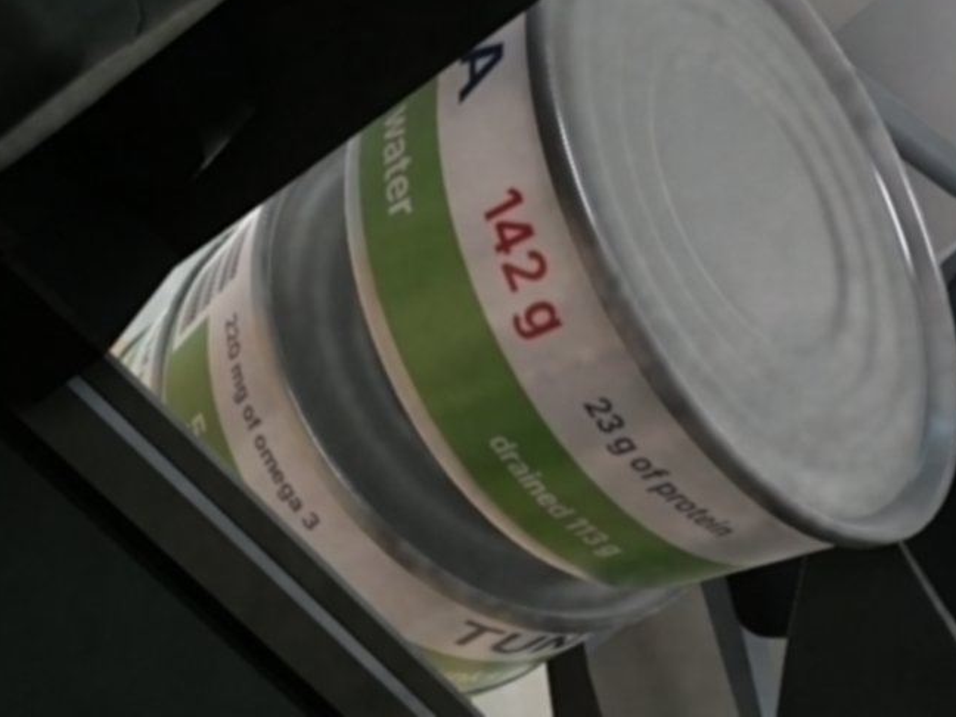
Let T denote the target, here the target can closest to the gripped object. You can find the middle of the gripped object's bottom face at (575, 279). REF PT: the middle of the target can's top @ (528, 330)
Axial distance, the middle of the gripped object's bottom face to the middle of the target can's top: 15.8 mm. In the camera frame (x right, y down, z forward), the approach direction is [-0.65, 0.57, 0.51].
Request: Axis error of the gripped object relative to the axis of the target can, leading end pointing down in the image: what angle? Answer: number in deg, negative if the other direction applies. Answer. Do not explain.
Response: -11

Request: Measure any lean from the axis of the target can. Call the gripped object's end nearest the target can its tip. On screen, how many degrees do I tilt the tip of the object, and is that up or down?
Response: 11°, down

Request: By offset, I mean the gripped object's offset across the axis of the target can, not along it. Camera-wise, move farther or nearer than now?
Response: Farther

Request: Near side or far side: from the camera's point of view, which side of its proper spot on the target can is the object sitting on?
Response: Near side

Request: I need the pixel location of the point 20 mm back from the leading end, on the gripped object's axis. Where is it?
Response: (689, 225)

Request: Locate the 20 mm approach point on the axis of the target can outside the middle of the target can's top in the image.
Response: (615, 261)

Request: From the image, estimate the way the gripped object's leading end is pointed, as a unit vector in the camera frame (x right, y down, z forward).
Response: [-0.76, 0.40, 0.51]

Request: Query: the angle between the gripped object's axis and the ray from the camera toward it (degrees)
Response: 54°

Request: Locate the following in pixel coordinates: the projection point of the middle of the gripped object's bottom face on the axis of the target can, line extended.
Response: (596, 276)

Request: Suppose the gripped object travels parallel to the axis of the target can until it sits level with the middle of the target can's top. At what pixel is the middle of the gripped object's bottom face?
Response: (507, 334)
